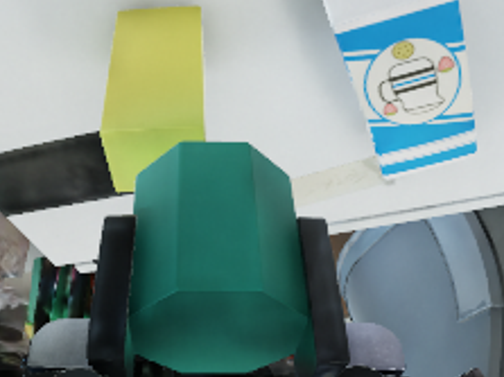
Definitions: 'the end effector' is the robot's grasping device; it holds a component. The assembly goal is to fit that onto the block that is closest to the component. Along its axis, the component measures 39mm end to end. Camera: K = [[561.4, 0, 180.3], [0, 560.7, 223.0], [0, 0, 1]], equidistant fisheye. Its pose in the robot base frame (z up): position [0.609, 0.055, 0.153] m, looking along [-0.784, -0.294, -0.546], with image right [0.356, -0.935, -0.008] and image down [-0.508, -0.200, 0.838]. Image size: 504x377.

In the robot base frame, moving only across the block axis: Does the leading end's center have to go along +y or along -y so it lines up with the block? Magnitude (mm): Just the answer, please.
8.6 mm +y

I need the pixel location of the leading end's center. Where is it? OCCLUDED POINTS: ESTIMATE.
(213, 195)

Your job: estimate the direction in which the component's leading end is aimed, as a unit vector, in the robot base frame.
[-0.09, -0.04, -1.00]

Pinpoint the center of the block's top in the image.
(156, 162)

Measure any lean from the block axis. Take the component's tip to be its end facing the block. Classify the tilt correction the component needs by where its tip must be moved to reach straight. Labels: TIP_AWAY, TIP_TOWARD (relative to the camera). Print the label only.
TIP_TOWARD

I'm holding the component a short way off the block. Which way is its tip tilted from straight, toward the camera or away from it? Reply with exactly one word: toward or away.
away

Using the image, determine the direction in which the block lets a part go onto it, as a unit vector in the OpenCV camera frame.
[0.01, -0.84, 0.55]

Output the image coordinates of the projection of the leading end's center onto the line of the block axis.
(153, 230)

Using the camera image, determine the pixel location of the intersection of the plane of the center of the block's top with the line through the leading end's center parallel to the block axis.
(210, 125)

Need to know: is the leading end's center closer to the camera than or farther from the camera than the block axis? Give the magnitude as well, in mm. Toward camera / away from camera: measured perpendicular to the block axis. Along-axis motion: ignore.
16.3 mm closer

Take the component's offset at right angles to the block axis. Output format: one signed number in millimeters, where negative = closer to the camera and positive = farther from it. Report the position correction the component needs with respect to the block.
16.3

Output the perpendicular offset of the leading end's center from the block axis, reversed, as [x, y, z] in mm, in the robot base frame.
[-20.7, 8.6, 0.0]

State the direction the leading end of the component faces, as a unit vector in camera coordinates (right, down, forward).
[0.01, -0.78, 0.62]
